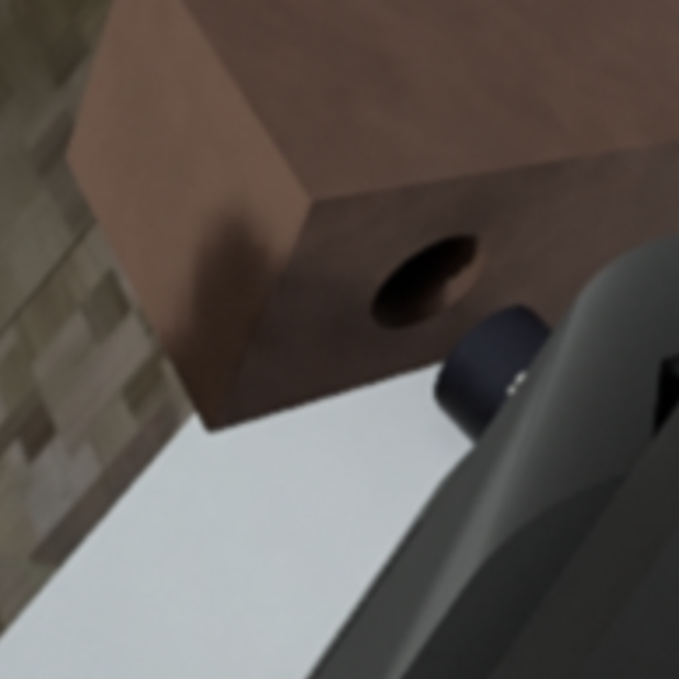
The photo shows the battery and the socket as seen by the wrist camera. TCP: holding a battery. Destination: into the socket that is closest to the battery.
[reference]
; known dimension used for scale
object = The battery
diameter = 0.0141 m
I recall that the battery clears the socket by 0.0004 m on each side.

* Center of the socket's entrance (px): (430,282)
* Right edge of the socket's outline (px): (485,243)
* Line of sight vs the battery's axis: 64 degrees
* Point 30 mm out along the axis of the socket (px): (577,497)
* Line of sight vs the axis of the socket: 61 degrees
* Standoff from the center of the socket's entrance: 0.011 m
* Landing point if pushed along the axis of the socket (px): (433,282)
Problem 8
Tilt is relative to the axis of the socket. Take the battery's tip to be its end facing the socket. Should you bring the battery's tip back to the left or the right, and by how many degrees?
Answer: The right, 9°
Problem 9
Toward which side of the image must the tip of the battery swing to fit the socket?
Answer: Right
